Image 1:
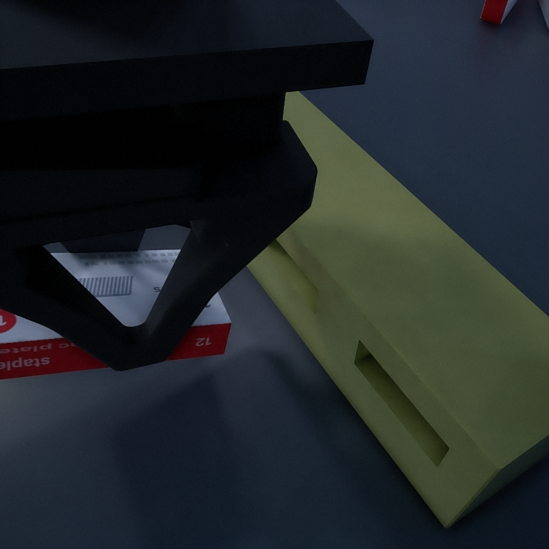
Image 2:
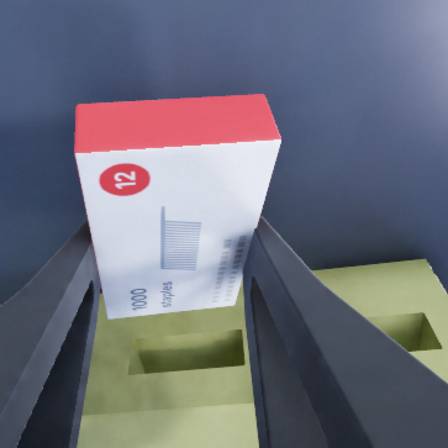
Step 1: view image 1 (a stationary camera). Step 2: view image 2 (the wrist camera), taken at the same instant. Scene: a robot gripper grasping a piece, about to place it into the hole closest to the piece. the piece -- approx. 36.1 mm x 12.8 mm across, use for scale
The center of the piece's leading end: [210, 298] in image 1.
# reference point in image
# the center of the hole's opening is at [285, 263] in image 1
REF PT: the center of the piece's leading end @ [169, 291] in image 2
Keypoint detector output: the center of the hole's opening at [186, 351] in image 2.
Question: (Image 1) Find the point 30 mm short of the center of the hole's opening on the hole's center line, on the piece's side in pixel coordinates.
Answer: [202, 303]
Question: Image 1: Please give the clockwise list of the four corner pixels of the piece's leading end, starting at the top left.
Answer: [198, 248], [232, 322], [224, 355], [192, 279]
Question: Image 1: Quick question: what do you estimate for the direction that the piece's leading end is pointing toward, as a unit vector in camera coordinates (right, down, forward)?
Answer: [0.91, -0.05, 0.42]
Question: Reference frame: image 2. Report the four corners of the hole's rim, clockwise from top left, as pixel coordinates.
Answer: [133, 339], [242, 329], [245, 365], [127, 375]
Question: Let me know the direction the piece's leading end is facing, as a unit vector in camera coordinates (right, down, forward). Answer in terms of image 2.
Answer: [-0.04, 0.66, 0.75]
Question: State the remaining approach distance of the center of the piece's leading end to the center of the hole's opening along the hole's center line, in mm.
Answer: 27.2 mm
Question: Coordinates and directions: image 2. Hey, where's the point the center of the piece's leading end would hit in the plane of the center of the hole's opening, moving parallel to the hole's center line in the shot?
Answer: [186, 352]
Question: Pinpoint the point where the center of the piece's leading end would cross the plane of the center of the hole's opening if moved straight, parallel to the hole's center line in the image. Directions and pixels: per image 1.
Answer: [285, 263]
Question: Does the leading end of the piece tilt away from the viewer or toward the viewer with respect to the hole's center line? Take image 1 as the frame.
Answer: away
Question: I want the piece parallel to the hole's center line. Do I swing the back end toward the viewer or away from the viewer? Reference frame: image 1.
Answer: away
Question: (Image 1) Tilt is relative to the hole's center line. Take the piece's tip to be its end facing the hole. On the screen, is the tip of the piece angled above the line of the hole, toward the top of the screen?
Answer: No
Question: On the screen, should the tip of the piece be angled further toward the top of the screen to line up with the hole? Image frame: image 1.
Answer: Yes
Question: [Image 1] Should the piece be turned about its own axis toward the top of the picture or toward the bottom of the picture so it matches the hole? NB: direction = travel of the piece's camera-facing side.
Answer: down
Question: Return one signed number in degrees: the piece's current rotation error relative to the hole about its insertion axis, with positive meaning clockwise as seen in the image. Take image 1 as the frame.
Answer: -8
